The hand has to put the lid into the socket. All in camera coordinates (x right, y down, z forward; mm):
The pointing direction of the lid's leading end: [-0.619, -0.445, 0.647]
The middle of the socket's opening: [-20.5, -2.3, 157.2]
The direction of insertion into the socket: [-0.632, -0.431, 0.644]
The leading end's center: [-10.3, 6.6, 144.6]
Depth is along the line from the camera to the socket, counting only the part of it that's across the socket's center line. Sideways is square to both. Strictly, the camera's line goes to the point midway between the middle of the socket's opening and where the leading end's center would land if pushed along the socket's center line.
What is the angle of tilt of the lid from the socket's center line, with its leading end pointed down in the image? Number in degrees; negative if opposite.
-1
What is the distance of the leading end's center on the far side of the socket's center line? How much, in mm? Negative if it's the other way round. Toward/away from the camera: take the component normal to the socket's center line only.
-0.8
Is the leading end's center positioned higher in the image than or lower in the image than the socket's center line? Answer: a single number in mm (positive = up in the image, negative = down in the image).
-1.7
